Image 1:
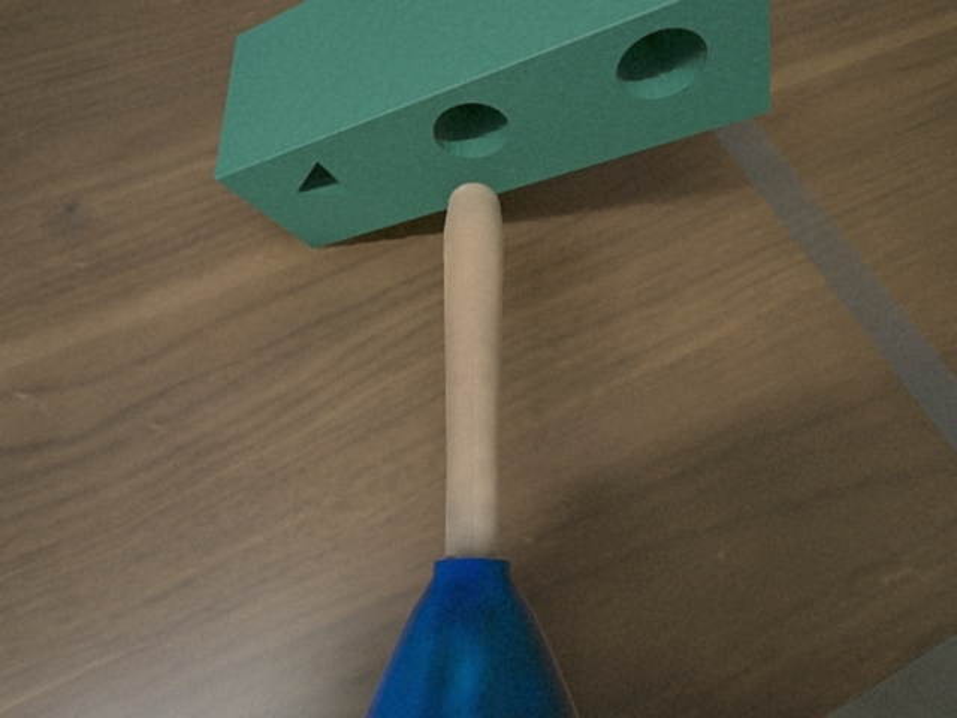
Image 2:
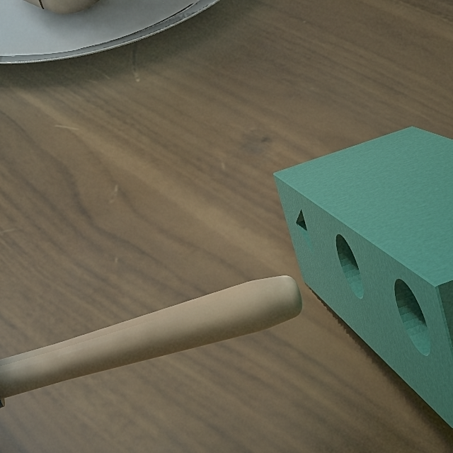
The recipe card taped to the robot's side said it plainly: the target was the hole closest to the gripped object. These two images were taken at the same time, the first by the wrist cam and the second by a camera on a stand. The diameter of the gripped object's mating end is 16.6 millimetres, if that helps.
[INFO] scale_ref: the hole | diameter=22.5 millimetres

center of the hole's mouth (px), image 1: [471, 132]
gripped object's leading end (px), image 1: [474, 194]
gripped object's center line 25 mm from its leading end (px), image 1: [473, 268]
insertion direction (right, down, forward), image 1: [-0.02, -0.94, 0.35]
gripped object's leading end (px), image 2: [298, 293]
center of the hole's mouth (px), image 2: [349, 266]
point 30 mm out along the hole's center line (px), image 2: [264, 296]
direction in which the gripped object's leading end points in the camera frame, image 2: [0.95, -0.27, 0.14]
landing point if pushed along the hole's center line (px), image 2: [350, 275]
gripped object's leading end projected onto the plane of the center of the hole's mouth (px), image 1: [472, 141]
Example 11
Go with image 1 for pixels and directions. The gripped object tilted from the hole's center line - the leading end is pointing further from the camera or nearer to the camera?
further
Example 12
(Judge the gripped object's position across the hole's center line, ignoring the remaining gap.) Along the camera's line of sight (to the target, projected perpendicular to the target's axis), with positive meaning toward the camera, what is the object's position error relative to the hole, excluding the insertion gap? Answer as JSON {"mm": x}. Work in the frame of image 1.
{"mm": -3.9}
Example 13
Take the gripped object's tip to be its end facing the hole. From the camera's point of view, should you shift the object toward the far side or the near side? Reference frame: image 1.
The near side
